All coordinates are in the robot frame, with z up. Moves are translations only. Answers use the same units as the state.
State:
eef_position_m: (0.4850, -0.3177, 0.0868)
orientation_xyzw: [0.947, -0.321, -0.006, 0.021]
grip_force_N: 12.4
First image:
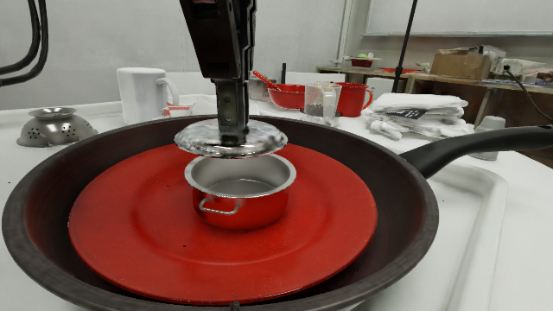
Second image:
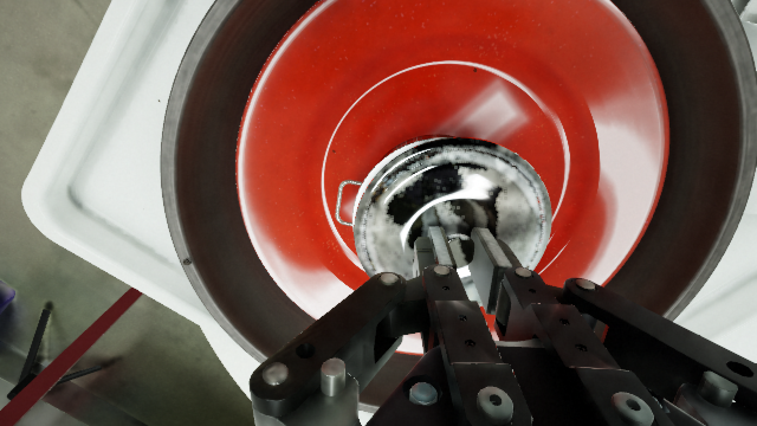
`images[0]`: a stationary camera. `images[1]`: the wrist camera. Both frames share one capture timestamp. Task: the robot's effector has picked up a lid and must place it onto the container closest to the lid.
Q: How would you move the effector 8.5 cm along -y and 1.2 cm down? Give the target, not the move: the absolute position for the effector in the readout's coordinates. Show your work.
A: Now at (0.4850, -0.3177, 0.0868)
Move by (0.0000, -0.0850, -0.0120)
x: 0.4850 + 0.0000 = 0.4850
y: -0.3177 - 0.0850 = -0.4027
z: 0.0868 - 0.0120 = 0.0748
Answer: (0.4850, -0.4027, 0.0748)
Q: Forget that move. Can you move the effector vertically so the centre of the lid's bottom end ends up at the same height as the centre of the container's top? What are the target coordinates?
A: (0.4850, -0.3177, 0.0580)
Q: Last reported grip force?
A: 12.4 N
